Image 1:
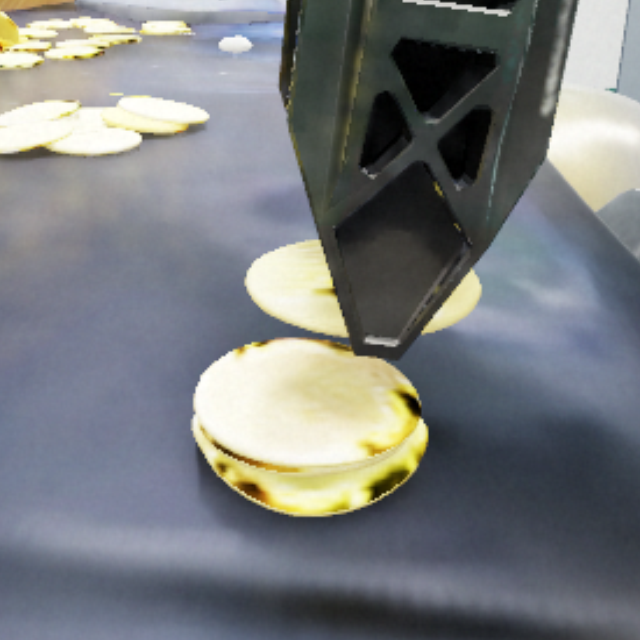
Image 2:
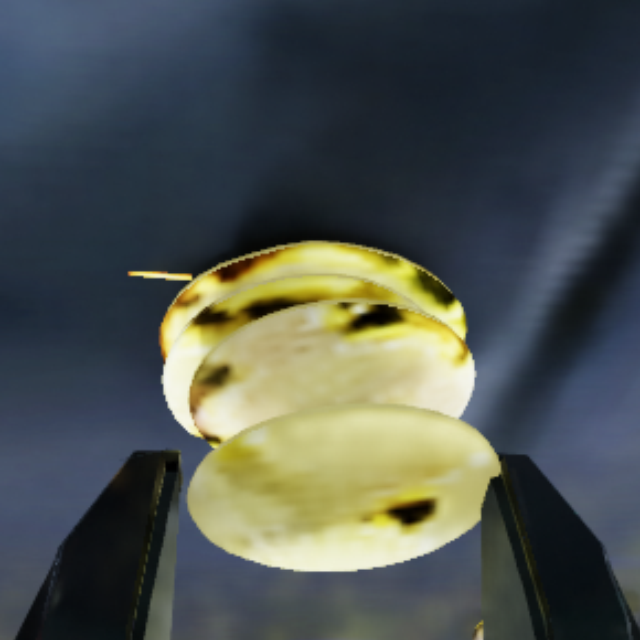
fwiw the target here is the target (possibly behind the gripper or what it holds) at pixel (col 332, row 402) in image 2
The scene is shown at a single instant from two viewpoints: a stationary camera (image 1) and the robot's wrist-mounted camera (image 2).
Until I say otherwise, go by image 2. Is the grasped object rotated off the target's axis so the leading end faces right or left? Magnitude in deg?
right, 1°
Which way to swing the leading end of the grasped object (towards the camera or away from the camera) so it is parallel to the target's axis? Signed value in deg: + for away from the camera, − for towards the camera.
+1
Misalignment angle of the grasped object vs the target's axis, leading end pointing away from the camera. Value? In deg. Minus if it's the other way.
-1
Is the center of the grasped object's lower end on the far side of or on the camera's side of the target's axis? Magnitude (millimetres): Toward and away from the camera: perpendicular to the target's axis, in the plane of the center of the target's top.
camera's side, 7.3 mm
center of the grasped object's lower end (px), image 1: (362,293)
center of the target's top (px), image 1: (309,386)
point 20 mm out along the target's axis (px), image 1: (311,259)
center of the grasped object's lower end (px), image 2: (344,478)
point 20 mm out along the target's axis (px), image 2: (350,554)
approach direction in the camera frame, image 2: [-0.14, -0.84, 0.52]
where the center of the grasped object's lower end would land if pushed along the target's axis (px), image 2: (331,366)
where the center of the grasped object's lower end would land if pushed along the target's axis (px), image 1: (358,384)
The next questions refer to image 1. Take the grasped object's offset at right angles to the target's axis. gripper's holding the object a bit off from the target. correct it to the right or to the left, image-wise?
to the left
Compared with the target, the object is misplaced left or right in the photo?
Right
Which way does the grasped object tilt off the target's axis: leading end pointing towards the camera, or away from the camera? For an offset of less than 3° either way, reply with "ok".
ok
